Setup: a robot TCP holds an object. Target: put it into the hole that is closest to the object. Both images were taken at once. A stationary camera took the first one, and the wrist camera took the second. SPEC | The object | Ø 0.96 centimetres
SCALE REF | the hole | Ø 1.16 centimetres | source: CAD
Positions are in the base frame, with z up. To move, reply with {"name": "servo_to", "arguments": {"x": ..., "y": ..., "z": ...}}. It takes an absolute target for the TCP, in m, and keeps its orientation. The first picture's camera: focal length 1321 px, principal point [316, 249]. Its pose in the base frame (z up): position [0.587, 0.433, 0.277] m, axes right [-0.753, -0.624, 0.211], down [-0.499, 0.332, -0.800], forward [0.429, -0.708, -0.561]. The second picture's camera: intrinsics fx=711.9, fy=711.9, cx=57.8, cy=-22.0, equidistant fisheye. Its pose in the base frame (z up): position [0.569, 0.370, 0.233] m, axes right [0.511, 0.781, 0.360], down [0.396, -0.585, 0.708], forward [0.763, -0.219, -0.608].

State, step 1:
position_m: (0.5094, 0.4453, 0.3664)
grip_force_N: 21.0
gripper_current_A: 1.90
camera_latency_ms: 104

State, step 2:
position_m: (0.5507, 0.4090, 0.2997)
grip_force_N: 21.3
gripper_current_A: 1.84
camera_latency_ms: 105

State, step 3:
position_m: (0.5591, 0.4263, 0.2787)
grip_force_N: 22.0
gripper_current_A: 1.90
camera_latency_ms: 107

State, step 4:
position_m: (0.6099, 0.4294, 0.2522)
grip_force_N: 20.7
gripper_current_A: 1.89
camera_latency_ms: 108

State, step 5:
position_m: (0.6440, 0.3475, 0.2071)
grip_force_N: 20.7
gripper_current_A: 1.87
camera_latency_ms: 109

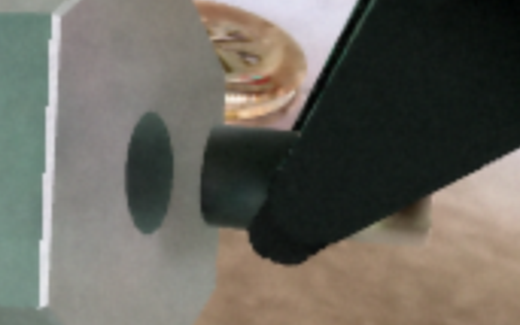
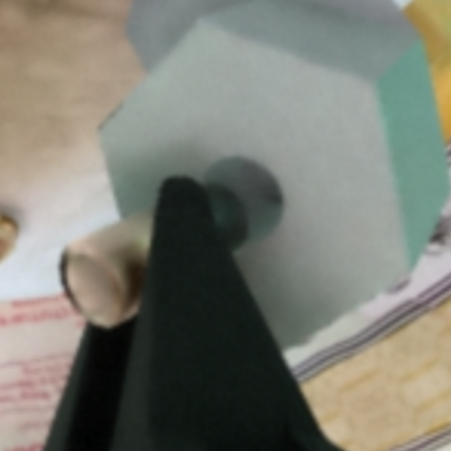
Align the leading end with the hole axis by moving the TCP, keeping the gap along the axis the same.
{"name": "servo_to", "arguments": {"x": 0.6439, "y": 0.3478, "z": 0.2072}}

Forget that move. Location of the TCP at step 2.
(0.5507, 0.4090, 0.2997)

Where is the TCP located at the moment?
(0.6440, 0.3475, 0.2071)
